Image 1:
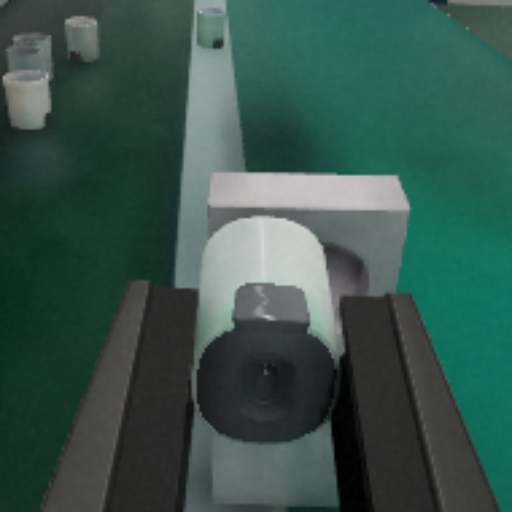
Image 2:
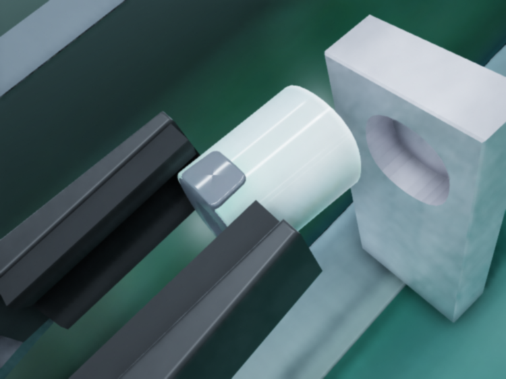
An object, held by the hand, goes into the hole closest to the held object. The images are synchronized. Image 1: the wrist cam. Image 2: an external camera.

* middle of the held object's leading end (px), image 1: (262, 276)
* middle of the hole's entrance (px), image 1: (312, 292)
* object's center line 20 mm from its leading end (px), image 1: (264, 333)
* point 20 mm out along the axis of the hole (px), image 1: (319, 346)
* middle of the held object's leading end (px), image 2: (321, 135)
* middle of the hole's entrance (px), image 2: (405, 161)
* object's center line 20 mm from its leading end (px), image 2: (261, 184)
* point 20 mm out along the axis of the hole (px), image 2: (352, 210)
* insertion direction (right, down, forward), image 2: [0.74, -0.64, 0.19]
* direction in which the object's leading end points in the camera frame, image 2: [0.75, -0.62, 0.23]
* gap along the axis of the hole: 15.0 mm
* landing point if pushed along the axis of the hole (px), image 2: (363, 99)
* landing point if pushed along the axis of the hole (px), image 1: (261, 240)
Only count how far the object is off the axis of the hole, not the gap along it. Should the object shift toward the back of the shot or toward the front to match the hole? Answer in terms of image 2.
Toward the back
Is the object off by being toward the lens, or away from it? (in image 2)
Toward the lens, 6.6 mm.
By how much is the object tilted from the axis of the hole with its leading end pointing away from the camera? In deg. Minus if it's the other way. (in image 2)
2.2
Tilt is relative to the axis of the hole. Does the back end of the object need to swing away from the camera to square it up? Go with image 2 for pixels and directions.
Yes
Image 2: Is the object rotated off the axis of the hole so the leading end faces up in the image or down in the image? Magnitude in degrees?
1.2° down
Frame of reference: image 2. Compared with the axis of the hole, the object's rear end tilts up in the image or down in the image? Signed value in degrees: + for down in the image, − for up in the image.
-1.2
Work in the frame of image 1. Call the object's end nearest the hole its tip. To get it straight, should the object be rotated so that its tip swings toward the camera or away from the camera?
Toward the camera
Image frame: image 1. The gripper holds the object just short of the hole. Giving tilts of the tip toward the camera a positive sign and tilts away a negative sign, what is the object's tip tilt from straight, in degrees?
-2.5°
